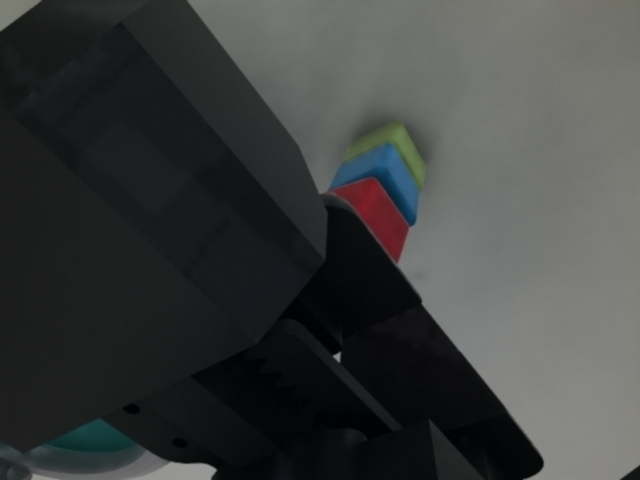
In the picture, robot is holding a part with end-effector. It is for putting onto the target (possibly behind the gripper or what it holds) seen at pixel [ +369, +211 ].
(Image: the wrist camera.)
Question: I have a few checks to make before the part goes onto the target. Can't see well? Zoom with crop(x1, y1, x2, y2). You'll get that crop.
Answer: crop(280, 100, 480, 300)
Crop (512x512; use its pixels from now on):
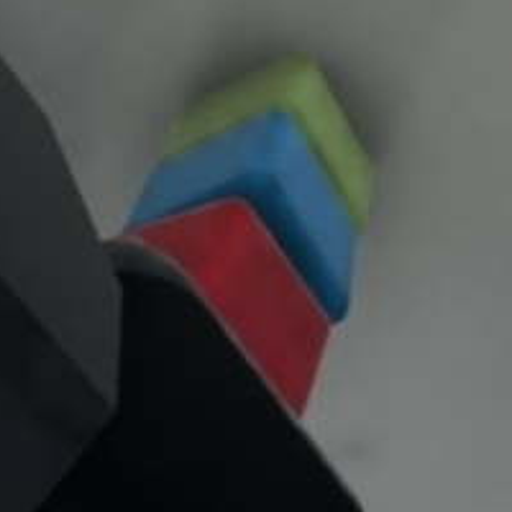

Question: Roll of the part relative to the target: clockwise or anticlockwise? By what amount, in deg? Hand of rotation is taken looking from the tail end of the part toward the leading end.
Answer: 0°

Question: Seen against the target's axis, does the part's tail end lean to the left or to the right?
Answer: Left

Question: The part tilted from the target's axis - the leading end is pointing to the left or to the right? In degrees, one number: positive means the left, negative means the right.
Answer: -4

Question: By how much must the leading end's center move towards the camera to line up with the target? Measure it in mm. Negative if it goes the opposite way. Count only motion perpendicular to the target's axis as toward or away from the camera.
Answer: -5

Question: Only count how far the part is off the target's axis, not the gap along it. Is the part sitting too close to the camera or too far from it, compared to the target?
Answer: Too close

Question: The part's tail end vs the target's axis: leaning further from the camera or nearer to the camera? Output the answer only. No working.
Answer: Further

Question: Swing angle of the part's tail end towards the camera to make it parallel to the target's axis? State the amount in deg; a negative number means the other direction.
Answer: 16
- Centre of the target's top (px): (229, 284)
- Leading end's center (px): (212, 280)
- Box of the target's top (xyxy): [111, 176, 348, 382]
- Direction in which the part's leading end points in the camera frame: [0.34, -0.71, 0.62]
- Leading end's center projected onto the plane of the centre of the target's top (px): (222, 248)
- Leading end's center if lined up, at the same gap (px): (219, 318)
